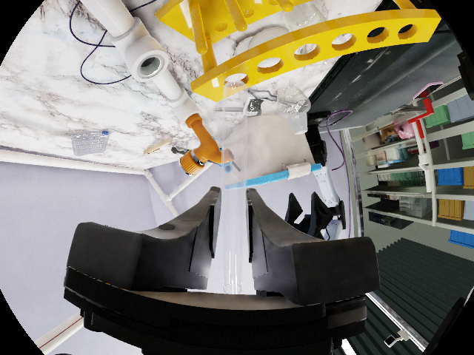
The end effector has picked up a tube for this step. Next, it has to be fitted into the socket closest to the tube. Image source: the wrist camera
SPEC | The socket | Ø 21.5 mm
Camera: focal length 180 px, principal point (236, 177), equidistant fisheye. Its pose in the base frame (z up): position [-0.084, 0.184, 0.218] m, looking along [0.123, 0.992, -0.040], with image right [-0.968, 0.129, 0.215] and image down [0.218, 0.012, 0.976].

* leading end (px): (235, 80)
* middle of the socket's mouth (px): (236, 81)
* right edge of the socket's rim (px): (249, 78)
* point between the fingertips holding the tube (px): (233, 183)
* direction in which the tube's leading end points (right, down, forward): [0.02, -0.98, -0.19]
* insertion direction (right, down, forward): [-0.21, -0.98, 0.04]
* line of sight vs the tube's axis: 70°
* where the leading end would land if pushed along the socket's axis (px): (234, 75)
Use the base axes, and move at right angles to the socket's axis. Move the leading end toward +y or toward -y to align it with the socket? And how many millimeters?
9.1 mm +y
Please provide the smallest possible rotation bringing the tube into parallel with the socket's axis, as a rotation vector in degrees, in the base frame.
[11, -15, 0]
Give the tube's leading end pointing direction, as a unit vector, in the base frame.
[-0.25, -0.19, -0.95]
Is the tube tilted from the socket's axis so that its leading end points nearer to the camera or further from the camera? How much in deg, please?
12° nearer
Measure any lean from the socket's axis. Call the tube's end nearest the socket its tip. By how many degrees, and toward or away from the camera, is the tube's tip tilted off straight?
12 degrees, toward the camera.
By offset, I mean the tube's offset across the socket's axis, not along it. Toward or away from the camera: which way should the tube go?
Away from the camera
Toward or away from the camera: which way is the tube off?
Toward the camera
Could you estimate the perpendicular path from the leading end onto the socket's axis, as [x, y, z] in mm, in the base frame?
[-0.5, 9.1, 0.0]
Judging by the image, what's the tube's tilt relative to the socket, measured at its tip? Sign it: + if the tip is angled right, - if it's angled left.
15°
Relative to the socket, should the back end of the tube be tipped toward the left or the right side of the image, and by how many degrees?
Toward the right side, 15 degrees
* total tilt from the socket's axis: 19°
